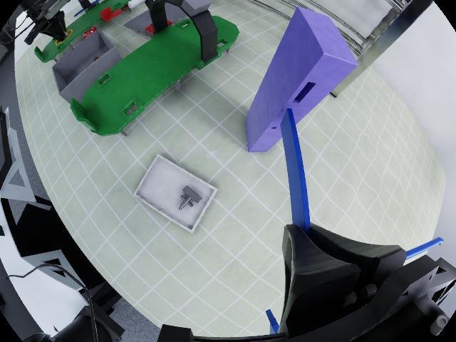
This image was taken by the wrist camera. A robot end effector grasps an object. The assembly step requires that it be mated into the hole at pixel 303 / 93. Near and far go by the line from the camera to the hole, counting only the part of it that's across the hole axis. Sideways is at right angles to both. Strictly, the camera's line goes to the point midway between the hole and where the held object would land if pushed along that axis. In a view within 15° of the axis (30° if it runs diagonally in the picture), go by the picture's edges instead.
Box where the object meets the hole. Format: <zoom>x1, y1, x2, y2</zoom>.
<zoom>190, 60, 400, 270</zoom>
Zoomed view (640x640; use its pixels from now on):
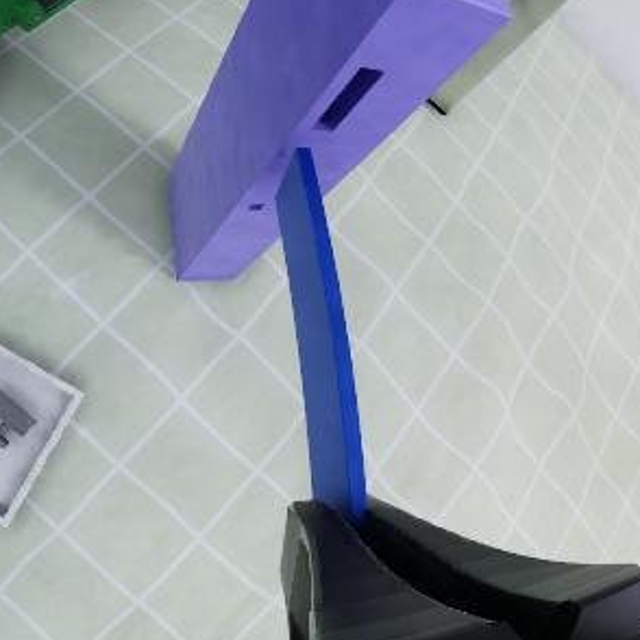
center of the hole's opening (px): (345, 101)
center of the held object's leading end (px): (291, 173)
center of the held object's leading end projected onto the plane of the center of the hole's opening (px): (288, 160)
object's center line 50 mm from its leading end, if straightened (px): (320, 361)
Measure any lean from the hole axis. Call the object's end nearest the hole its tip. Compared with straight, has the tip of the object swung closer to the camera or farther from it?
farther
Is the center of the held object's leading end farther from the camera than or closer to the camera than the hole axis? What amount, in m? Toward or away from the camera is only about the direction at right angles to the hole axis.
farther, 0.024 m
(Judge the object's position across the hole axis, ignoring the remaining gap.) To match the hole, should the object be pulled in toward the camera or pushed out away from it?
Pulled in
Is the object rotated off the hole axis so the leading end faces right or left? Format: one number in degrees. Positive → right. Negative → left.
-1
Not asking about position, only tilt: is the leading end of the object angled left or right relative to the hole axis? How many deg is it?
left, 1°
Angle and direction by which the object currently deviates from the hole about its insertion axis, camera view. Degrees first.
8° counterclockwise
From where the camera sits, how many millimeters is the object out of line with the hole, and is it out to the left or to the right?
17 mm, to the left
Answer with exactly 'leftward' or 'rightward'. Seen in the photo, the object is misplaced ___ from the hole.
leftward
